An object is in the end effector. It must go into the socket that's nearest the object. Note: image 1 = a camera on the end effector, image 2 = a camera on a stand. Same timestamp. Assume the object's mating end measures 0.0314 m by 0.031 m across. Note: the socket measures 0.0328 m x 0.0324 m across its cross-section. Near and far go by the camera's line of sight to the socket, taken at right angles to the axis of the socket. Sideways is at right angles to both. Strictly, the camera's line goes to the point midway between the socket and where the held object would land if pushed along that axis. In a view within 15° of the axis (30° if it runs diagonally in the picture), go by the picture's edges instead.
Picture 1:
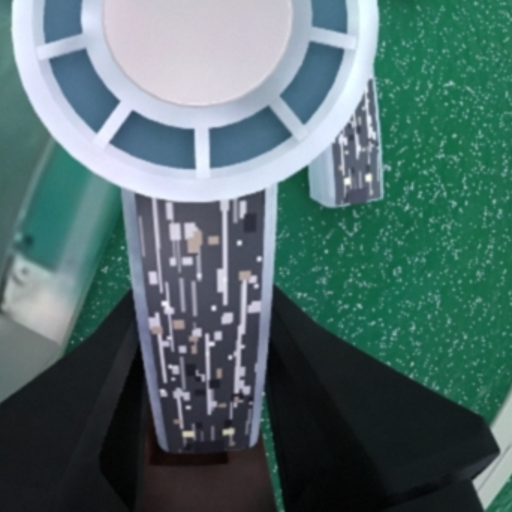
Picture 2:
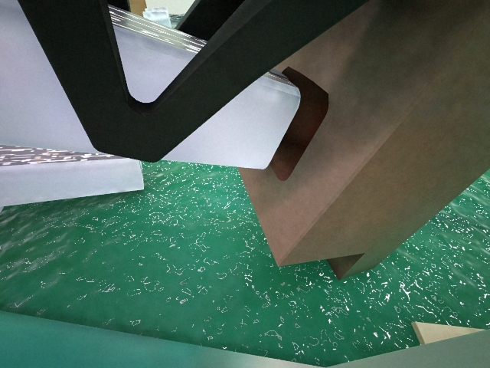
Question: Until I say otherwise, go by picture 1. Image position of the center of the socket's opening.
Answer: [186, 428]

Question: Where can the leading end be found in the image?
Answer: [206, 416]

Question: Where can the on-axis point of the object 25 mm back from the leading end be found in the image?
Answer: [204, 367]

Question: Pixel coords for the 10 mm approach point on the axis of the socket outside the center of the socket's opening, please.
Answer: [185, 410]

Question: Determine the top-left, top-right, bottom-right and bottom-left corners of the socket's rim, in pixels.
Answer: [141, 394], [231, 393], [241, 463], [133, 465]

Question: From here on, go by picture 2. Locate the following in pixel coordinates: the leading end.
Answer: [264, 117]

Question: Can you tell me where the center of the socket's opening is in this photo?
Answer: [283, 123]

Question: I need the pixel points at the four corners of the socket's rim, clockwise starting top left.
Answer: [284, 62], [336, 97], [283, 187], [254, 138]

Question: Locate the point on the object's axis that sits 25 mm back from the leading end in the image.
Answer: [199, 101]

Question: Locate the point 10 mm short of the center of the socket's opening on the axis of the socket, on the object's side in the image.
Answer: [259, 118]

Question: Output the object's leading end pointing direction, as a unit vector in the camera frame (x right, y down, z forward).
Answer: [0.89, 0.05, 0.46]

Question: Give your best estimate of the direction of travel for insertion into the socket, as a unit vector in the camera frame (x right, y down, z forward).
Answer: [0.91, 0.04, 0.42]

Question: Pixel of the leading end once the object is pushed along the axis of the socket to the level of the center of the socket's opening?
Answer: [274, 119]

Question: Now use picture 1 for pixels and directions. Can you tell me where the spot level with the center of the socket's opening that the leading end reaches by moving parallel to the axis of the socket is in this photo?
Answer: [206, 424]

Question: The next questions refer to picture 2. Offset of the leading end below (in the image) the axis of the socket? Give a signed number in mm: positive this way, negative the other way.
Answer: -0.9

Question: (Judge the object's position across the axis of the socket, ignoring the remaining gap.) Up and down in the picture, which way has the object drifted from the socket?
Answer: Up

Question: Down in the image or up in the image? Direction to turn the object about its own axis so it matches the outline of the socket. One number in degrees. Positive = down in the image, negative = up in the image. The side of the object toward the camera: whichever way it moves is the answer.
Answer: 0

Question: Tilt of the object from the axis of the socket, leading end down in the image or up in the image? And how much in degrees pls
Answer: 1 degree down

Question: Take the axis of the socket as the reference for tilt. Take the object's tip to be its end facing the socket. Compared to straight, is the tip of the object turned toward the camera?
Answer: No

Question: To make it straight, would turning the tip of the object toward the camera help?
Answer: Yes

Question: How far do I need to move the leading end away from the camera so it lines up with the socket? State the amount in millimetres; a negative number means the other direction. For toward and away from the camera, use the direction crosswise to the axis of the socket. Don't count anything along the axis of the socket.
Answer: -6.8

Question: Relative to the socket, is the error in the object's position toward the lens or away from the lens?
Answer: Away from the lens

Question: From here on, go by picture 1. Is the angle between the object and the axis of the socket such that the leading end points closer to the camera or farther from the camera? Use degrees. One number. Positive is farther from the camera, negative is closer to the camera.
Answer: 2

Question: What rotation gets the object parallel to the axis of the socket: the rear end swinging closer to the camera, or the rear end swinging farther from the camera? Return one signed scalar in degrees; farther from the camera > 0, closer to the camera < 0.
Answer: 2

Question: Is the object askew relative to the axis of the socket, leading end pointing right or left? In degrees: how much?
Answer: 1 degree right

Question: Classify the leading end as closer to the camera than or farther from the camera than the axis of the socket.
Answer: farther
